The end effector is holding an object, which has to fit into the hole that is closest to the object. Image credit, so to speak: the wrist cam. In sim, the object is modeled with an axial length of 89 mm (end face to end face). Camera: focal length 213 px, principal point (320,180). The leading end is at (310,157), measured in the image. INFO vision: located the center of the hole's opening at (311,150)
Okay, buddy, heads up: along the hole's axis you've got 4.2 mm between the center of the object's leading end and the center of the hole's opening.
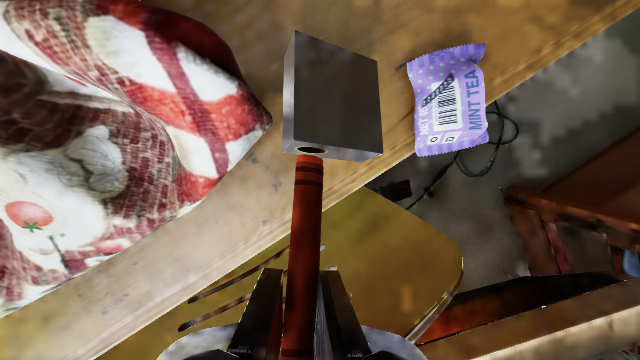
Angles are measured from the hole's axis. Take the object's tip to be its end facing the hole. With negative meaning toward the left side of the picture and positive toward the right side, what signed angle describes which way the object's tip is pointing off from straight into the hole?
+3°
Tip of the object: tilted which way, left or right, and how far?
3° to the right
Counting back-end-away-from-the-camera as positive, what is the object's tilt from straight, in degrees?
-5 degrees
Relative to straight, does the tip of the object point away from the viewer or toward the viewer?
away
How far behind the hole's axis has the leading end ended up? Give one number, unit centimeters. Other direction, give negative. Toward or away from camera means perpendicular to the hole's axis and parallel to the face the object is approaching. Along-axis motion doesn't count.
-0.3
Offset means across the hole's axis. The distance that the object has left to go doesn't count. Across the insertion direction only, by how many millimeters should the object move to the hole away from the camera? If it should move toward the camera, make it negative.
+3 mm
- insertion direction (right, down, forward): [-0.01, -0.98, 0.19]
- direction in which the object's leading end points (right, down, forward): [0.04, -0.96, 0.27]
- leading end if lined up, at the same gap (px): (311,159)
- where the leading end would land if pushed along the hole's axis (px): (310,147)
